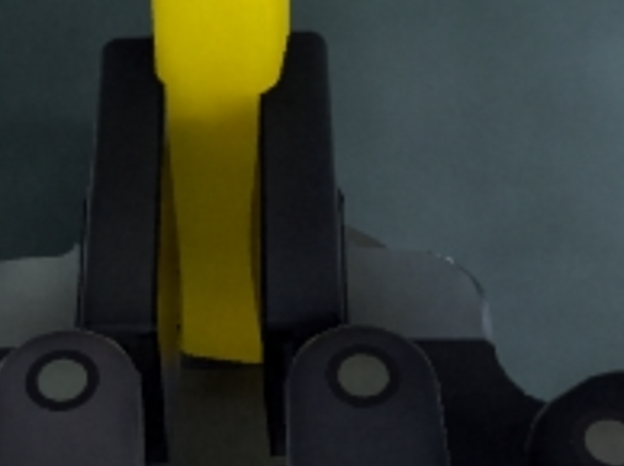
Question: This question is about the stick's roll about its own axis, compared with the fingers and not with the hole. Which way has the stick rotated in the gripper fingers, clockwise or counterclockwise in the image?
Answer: Clockwise
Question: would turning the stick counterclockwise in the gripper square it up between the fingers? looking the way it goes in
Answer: yes
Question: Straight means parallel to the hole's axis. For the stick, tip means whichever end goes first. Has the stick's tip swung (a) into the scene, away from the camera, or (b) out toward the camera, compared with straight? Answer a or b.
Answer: a
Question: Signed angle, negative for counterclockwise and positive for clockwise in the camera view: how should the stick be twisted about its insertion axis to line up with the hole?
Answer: -9°
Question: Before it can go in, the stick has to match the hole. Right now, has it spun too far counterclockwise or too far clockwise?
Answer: clockwise
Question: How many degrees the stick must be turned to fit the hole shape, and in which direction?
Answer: 9° counterclockwise
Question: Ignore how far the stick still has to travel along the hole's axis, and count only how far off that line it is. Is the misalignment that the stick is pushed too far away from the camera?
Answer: No
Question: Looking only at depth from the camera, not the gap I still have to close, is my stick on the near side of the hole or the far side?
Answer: It's on the near side.
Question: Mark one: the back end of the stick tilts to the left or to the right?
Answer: right
